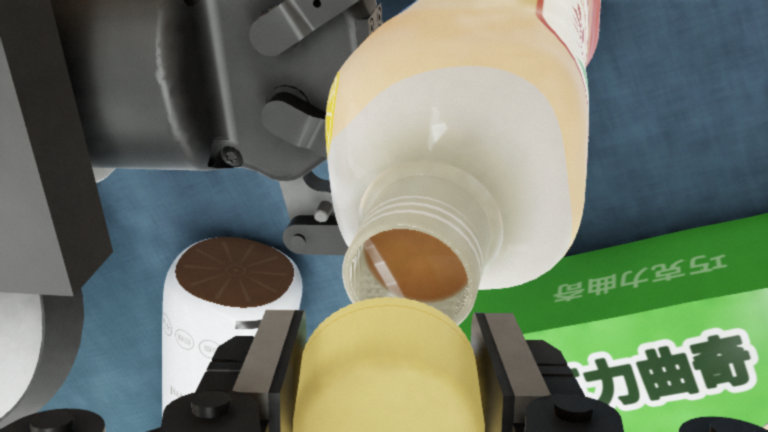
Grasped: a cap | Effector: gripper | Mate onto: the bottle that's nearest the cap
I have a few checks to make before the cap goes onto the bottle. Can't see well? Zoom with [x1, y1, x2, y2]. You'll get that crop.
[280, 122, 590, 432]
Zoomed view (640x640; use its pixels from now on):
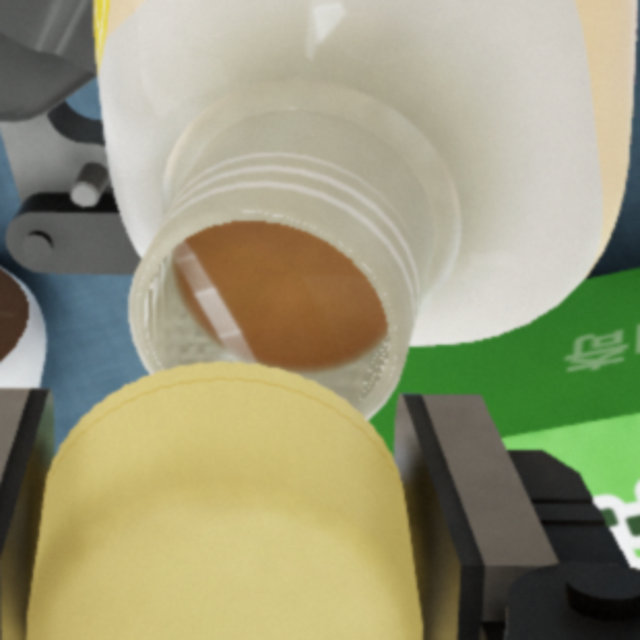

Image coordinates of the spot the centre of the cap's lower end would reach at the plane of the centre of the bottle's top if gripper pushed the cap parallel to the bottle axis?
(265, 397)

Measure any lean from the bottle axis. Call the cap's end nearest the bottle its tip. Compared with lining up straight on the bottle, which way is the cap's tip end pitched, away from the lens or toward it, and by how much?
Away from the lens, 8°

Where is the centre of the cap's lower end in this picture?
(223, 517)

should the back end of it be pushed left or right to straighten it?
left

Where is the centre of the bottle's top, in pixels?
(265, 330)

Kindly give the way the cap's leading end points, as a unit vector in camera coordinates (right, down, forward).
[0.00, -0.42, 0.91]

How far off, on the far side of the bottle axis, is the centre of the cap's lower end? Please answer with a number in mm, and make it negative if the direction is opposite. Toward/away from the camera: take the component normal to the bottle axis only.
7.2

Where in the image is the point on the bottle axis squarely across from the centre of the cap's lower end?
(221, 446)
